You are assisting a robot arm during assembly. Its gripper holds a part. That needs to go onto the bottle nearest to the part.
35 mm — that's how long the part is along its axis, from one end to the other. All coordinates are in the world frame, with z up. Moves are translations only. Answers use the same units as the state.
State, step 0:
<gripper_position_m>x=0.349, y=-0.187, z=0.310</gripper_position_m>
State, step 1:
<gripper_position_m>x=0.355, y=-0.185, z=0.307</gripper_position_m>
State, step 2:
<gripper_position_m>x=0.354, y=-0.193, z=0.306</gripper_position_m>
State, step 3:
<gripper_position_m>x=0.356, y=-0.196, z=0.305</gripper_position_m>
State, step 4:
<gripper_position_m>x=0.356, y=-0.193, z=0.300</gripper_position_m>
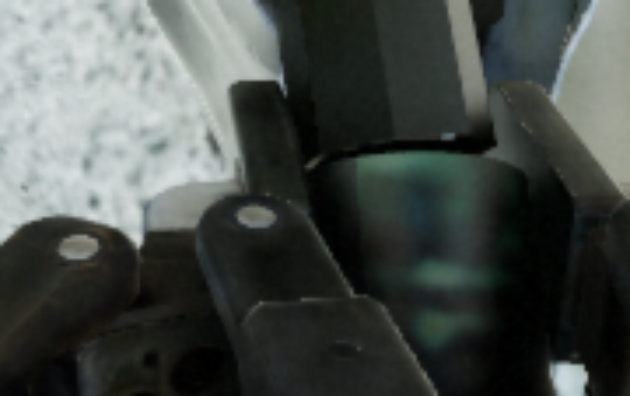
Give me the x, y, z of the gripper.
x=0.356, y=-0.193, z=0.300
